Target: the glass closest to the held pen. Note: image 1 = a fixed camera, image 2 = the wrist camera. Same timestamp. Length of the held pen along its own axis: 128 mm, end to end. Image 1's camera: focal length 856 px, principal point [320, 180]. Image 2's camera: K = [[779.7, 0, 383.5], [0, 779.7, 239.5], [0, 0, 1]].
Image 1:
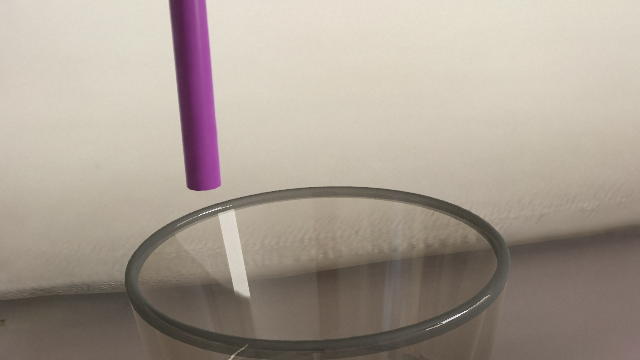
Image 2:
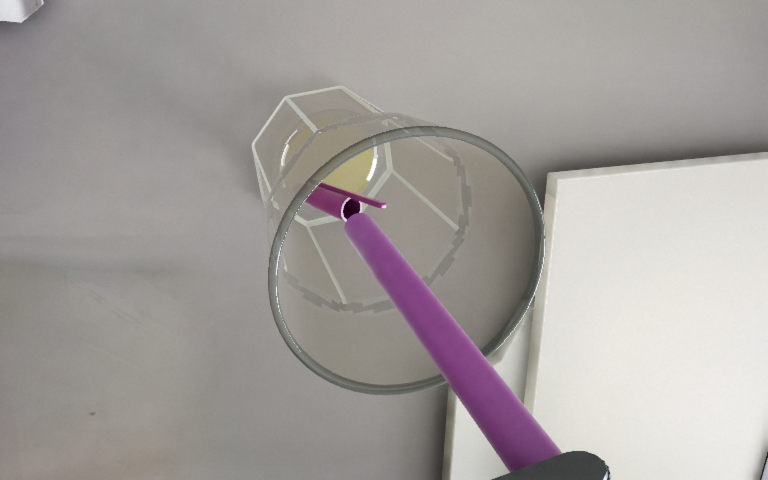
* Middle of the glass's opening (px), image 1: [316, 248]
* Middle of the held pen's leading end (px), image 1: [204, 184]
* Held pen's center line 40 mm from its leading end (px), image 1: [189, 19]
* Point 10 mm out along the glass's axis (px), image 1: [314, 208]
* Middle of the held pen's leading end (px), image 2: [359, 227]
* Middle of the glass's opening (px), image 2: [414, 271]
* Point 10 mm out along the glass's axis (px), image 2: [426, 285]
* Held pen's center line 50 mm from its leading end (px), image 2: [425, 314]
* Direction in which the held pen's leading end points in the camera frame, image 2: [-0.31, -0.38, 0.87]
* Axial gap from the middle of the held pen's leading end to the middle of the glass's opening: 0.0124 m
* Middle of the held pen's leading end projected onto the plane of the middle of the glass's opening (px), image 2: [347, 211]
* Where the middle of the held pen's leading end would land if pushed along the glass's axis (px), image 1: [209, 232]
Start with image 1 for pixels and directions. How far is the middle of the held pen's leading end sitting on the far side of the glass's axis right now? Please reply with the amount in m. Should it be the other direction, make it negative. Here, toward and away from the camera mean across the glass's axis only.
0.0158
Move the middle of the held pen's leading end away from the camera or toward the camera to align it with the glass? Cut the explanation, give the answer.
Toward
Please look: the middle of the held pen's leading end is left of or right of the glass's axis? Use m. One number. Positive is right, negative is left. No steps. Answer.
-0.0253
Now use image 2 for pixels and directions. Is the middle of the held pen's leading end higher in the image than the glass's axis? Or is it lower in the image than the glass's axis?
Higher
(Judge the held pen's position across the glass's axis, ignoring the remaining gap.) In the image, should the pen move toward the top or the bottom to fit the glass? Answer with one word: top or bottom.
bottom
